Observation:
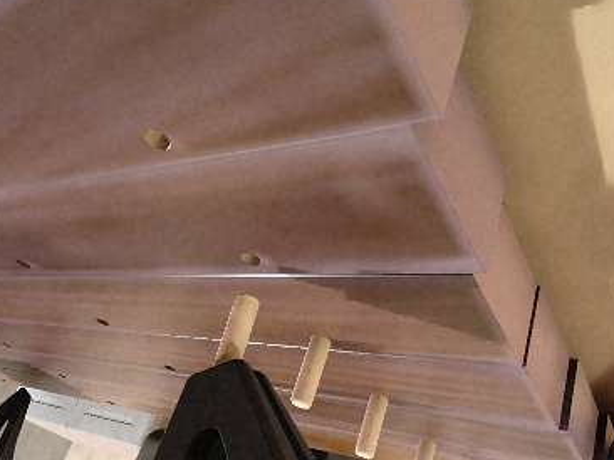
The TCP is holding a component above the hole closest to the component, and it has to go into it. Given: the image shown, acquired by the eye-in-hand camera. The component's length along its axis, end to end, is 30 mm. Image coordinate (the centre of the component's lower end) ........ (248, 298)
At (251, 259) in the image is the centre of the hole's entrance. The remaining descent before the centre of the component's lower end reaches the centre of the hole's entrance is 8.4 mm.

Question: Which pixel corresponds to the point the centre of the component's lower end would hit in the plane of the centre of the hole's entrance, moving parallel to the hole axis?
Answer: (260, 267)
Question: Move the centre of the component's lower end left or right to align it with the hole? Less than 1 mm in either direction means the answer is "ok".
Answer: left
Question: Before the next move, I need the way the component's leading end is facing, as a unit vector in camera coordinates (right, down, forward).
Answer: [0.31, -0.90, 0.32]
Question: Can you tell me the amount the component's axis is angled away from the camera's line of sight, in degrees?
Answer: 71°
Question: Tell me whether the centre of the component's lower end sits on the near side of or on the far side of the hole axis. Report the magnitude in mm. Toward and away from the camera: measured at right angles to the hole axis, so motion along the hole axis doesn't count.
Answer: far side, 2.0 mm
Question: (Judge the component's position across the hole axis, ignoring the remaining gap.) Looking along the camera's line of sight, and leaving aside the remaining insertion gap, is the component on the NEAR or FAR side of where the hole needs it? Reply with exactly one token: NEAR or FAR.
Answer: FAR
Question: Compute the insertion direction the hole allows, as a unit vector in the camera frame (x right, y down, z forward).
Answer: [0.34, -0.87, 0.37]
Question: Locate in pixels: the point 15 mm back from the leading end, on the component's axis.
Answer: (228, 359)
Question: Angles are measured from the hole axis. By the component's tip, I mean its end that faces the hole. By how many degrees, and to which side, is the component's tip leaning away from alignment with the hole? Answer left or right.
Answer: 2 degrees, left
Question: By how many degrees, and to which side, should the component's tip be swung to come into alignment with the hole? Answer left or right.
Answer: 2 degrees, right
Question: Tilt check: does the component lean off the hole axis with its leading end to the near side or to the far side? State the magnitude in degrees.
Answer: near side, 3°
